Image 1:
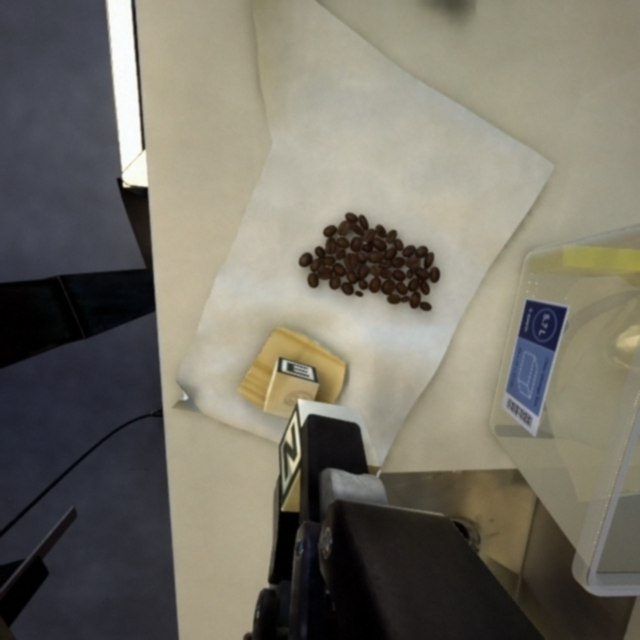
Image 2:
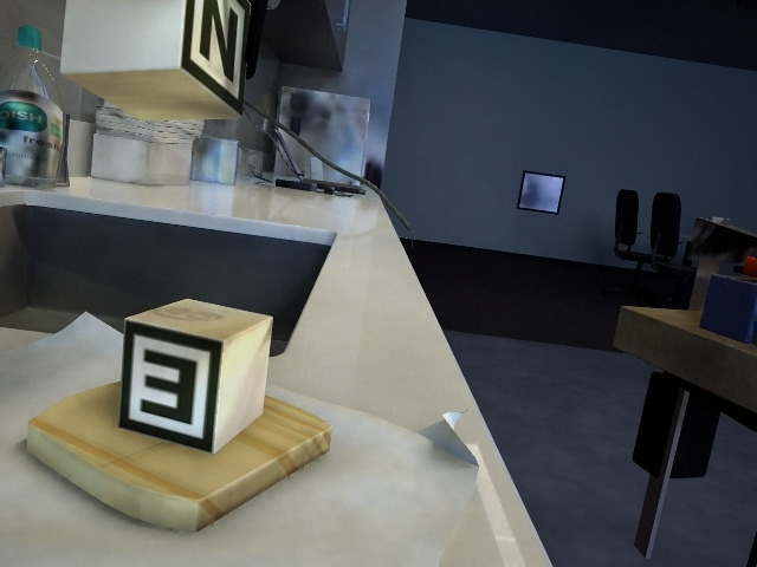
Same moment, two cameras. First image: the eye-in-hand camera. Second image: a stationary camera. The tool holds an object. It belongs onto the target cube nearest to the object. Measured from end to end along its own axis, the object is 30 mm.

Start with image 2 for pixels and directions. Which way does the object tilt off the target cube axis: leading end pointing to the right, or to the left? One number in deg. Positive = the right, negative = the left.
-1
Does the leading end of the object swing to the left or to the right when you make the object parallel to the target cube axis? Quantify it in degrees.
right, 1°
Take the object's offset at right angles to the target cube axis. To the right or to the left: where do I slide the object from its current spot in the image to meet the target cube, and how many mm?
To the right, 15 mm
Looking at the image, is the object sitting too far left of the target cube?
Yes
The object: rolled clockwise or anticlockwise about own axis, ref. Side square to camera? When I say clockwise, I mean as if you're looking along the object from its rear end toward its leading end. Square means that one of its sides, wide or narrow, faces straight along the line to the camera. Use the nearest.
clockwise
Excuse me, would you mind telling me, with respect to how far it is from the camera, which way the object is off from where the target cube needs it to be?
Too near the camera
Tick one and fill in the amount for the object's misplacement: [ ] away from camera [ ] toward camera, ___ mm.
Toward camera, 9 mm
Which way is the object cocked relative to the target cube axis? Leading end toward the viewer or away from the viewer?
toward
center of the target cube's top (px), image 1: (291, 398)
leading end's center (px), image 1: (318, 427)
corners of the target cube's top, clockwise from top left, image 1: (275, 371), (320, 383), (306, 424), (262, 413)
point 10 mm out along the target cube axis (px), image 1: (291, 406)
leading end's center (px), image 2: (157, 98)
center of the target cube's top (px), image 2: (203, 316)
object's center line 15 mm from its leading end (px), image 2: (163, 37)
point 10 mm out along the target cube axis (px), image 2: (206, 281)
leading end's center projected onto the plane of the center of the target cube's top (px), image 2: (143, 322)
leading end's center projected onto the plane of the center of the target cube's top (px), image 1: (310, 380)
